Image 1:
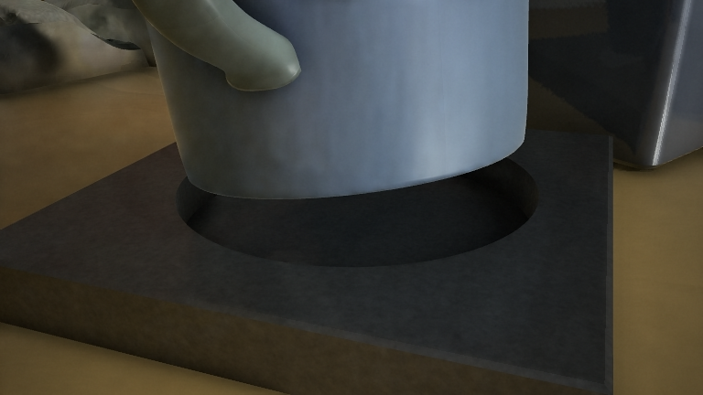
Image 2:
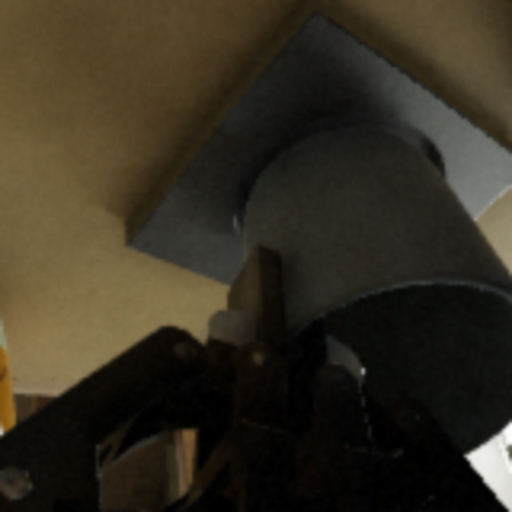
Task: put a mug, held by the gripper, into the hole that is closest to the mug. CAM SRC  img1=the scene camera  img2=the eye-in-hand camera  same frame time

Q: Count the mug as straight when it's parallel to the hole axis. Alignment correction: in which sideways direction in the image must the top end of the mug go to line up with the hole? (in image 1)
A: Right
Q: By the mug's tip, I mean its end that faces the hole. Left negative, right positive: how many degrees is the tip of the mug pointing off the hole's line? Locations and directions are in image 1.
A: 6°
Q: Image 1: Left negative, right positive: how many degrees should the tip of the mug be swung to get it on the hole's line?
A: -6°
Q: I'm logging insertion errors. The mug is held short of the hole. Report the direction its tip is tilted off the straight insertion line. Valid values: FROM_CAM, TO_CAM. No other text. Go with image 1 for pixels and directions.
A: TO_CAM
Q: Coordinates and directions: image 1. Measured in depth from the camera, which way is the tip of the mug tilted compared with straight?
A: Toward the camera
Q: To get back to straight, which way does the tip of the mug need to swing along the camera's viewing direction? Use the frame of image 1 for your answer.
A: Away from the camera
